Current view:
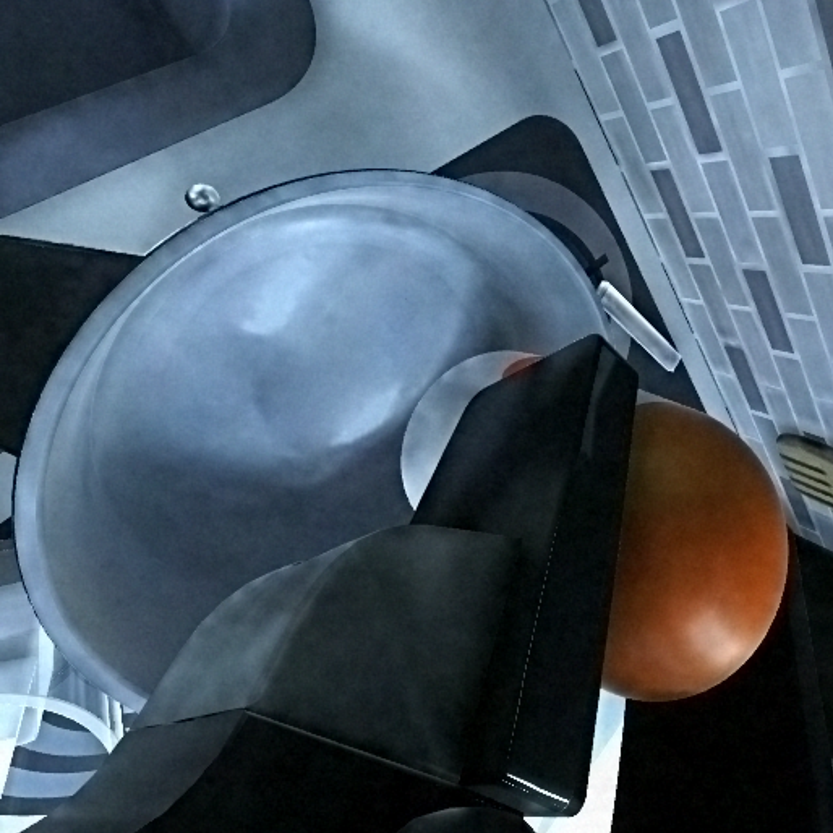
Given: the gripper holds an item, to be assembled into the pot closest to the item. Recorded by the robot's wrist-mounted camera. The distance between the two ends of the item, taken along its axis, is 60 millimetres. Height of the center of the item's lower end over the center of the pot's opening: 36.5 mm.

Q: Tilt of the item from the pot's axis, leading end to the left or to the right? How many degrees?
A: right, 5.8°
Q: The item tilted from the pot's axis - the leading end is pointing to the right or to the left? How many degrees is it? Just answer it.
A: right, 5.8°
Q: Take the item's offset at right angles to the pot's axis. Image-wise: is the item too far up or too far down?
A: Too far up
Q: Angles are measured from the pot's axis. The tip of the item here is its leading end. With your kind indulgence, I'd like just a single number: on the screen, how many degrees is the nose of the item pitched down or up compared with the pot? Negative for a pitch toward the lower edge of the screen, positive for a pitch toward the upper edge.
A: -6.2°
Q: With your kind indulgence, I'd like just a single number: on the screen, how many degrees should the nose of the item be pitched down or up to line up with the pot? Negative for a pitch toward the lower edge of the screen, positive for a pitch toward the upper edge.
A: +6.2°
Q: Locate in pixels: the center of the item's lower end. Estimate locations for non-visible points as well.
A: [498, 444]
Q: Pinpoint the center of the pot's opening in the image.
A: [412, 446]
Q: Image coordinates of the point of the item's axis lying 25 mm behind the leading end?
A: [562, 483]
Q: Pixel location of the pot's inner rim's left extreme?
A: [42, 539]
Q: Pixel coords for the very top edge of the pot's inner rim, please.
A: [401, 184]
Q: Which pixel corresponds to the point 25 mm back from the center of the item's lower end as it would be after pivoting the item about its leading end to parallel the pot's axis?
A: [578, 496]
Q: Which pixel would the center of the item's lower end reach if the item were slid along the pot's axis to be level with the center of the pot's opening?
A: [424, 396]
